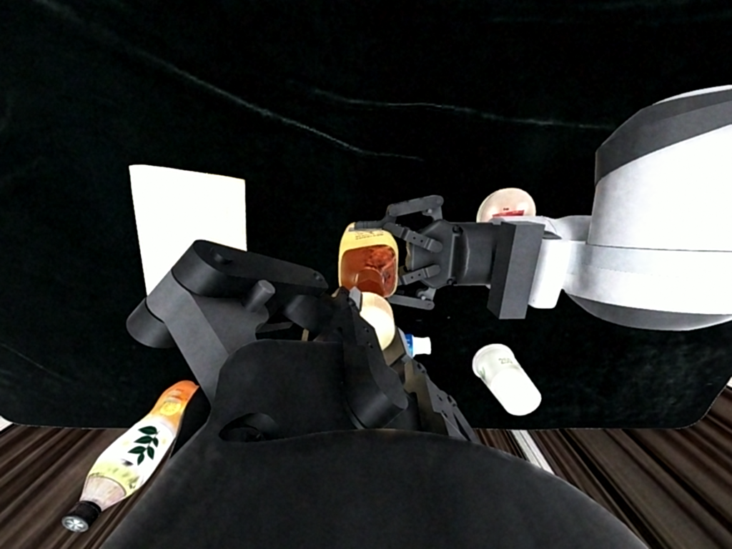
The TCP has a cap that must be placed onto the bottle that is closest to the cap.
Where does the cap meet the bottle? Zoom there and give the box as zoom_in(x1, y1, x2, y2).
zoom_in(320, 270, 420, 370)
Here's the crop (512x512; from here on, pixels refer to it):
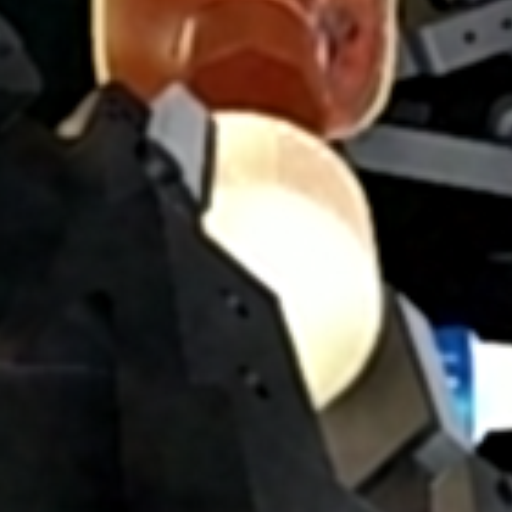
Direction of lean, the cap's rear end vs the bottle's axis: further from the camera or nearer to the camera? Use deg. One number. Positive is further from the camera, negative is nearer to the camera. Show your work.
If it were straight, the cap would be seen about 28° from end-on
It's seen about 21° from end-on
Its rear end leans 28 - 21 = 7° nearer to the camera, so its leading end points further from the camera
Answer: -7
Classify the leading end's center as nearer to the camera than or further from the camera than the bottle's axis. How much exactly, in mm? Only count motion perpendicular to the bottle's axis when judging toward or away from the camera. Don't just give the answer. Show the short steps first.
Leading end at [247, 225], bottle at [248, 115]
Gap along the axis ≈ 26.7 mm
Pushed straight on, it lands at [245, 140]
Its miss has a component of 24.9 px further from the camera
Scale that way ≈ 6.23 px/mm
Offset = 24.9 / 6.23 = 4.0 mm
Answer: 4.0 mm further
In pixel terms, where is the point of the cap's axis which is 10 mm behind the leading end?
[246, 255]
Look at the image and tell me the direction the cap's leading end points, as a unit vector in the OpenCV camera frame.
[0.02, -0.21, 0.98]
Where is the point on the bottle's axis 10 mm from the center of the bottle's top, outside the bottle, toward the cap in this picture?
[249, 143]
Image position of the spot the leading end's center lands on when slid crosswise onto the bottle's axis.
[250, 197]
